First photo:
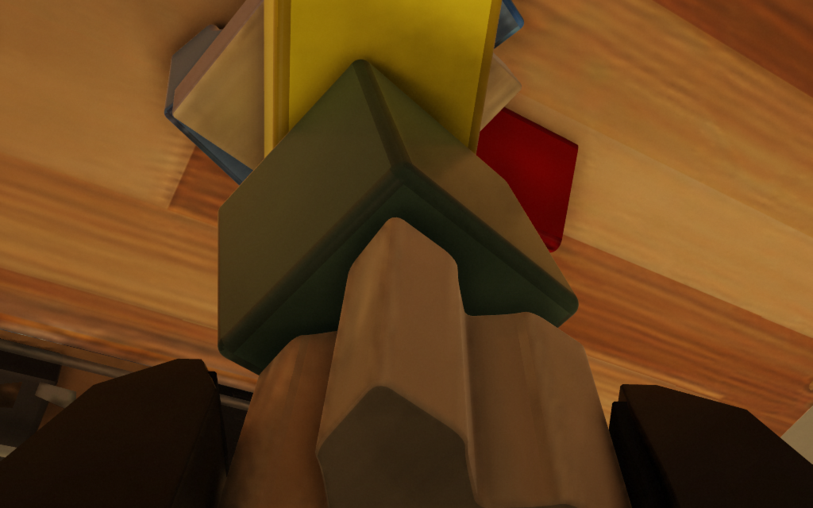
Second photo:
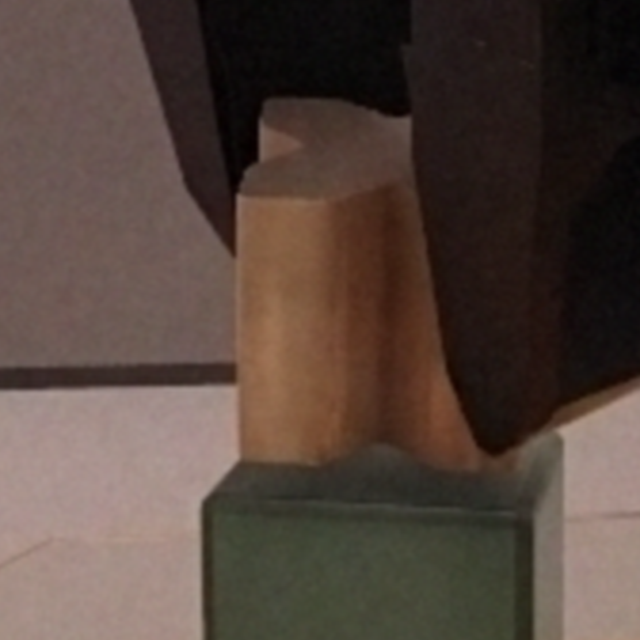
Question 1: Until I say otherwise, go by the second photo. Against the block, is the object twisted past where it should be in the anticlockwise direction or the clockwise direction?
anticlockwise
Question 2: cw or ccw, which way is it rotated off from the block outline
ccw
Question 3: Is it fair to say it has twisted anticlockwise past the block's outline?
Yes
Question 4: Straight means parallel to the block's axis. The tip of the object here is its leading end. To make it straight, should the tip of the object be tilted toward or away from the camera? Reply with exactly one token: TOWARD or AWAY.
TOWARD
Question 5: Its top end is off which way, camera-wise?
Toward the camera.
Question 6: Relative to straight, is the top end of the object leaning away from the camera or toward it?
It leans 14 degrees toward the camera.
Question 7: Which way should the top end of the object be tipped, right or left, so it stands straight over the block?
It should be tipped left.
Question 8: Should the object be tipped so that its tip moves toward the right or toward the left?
Its tip should move toward the right.
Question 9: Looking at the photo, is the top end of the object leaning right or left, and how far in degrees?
Right, 2°
